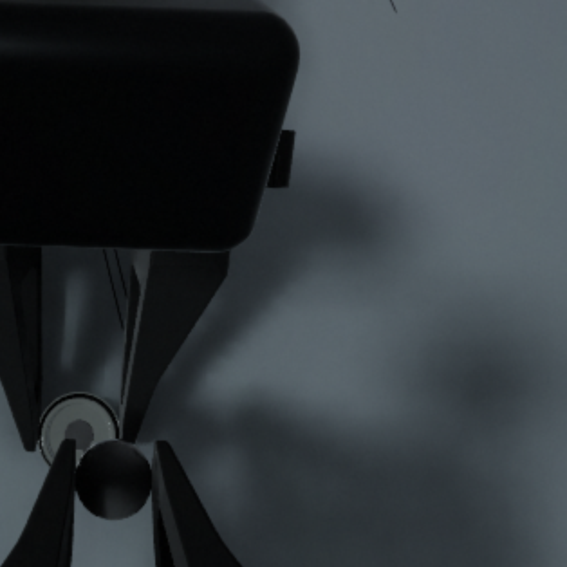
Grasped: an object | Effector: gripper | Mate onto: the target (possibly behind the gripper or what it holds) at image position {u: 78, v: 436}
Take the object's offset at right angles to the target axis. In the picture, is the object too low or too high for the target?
It's too low in the picture.
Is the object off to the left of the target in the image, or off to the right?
It's off to the right.
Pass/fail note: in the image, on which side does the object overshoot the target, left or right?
Right
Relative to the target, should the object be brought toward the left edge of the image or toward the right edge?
It should be brought toward the left edge.
